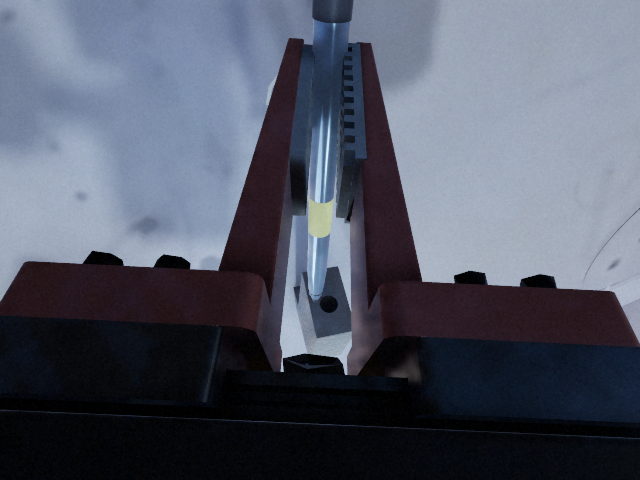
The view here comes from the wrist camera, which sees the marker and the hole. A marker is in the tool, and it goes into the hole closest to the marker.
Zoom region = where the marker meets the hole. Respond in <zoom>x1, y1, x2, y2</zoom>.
<zoom>280, 250, 380, 350</zoom>
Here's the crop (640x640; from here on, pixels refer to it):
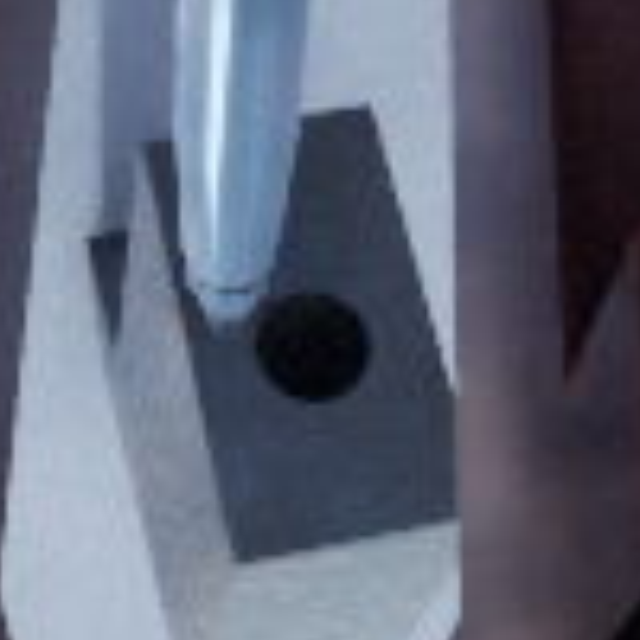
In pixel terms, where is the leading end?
(225, 325)
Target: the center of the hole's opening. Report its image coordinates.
(312, 346)
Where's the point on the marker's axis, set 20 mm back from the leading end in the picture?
(234, 175)
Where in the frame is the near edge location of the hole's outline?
(298, 400)
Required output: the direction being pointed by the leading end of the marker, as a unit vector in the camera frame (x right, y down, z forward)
[-0.04, 0.68, 0.74]
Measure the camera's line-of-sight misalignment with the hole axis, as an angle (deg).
21.4
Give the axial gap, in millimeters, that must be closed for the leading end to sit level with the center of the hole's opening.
11 mm
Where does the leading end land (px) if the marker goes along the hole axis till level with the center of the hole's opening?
(215, 371)
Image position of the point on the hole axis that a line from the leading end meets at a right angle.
(328, 298)
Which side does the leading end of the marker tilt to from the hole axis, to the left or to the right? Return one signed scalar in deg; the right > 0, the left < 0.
5.6
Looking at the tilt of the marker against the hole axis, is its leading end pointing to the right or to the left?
Right
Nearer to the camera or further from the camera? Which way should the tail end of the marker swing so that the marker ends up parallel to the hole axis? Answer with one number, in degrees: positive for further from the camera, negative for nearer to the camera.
-9.9
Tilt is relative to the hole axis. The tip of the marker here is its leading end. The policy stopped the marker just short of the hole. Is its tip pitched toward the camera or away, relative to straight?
Its tip is pitched toward the camera.
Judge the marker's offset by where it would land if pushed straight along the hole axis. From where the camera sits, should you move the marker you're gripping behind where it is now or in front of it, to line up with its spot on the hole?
Behind
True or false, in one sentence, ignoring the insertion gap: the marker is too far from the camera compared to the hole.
False, it is not too far from the camera.
